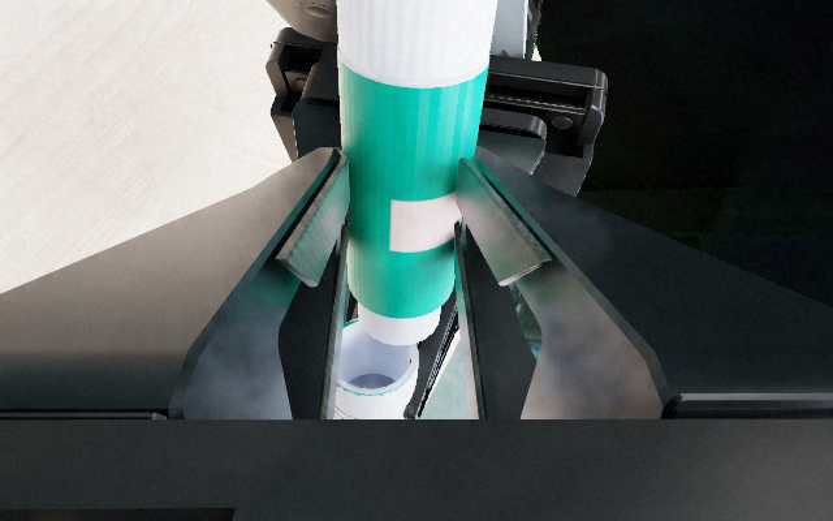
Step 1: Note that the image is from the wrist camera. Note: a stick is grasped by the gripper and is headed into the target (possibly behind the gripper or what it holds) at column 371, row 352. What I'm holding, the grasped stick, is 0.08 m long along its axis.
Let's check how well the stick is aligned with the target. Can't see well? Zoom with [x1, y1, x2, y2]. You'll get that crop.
[160, 0, 650, 490]
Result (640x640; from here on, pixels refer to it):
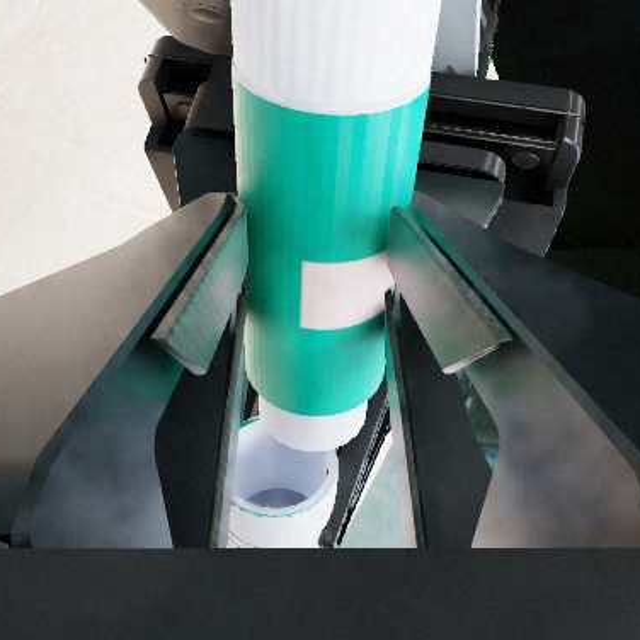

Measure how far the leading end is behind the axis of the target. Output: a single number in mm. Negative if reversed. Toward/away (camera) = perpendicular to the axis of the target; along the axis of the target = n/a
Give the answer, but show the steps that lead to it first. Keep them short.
Leading end at (312, 407), target at (276, 461)
Gap along the axis ≈ 14.8 mm
Pushed straight in, it lands at (310, 453)
Its miss has a component of 8.5 px away from the viewer
Scale that way ≈ 4.2 px/mm
Offset = 8.5 / 4.2 = 2.0 mm
Answer: 2.0

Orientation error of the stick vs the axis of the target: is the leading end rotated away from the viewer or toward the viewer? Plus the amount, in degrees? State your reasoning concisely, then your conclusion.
If it were straight, the stick would be seen about 38° from end-on
It's seen about 39° from end-on
Its tail end leans 39 - 38 = 1° away from the viewer, so its leading end points toward the viewer
Answer: 1° toward
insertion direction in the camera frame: [-0.05, 0.68, 0.73]
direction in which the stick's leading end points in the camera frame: [-0.06, 0.70, 0.72]
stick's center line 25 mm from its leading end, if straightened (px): (317, 311)
